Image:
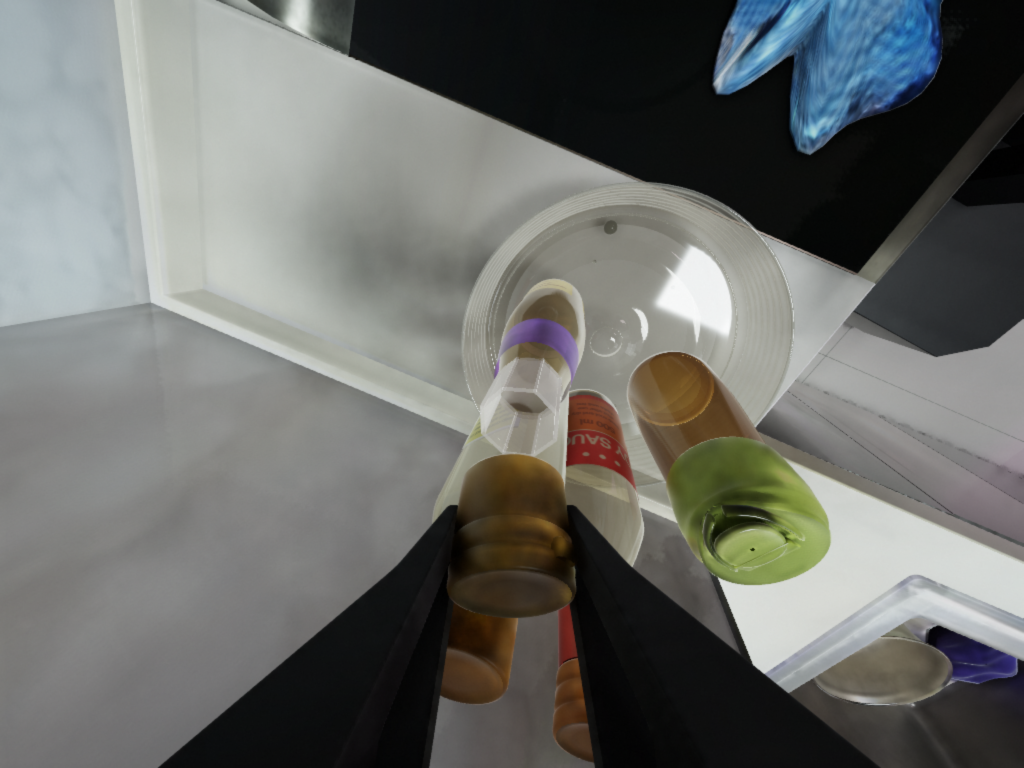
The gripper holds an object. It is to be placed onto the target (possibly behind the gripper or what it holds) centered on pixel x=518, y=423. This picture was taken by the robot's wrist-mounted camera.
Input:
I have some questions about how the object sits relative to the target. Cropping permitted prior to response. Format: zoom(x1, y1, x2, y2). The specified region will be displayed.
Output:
zoom(350, 330, 690, 670)
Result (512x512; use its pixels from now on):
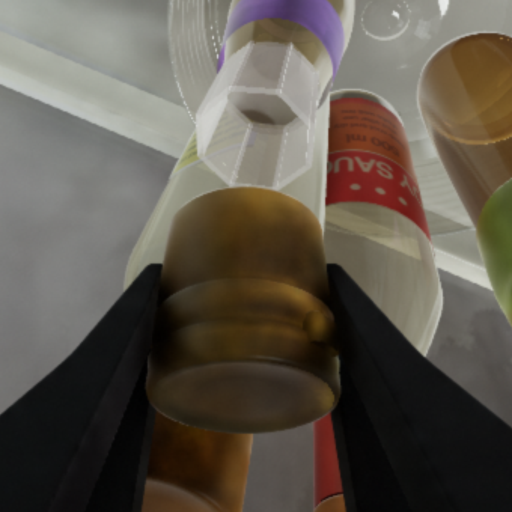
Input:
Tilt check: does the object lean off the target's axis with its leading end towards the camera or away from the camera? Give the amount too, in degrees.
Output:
12° towards
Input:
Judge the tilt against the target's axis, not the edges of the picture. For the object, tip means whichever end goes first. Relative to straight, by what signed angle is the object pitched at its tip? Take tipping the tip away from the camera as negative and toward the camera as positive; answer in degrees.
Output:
+12°
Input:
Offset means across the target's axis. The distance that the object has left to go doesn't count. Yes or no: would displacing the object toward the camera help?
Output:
Yes
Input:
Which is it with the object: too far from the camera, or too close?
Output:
Too far from the camera, 18 mm.
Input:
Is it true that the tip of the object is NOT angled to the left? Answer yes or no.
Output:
no
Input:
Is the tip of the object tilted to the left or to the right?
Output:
The tip is tilted to the left.
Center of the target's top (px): (253, 141)
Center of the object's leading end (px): (245, 235)
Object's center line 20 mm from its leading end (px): (243, 325)
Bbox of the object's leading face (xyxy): [168, 184, 322, 277]
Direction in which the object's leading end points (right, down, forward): [0.01, -0.61, 0.79]
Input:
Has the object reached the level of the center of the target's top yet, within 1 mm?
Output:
No
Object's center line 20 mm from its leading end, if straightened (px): (227, 307)
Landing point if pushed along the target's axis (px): (252, 206)
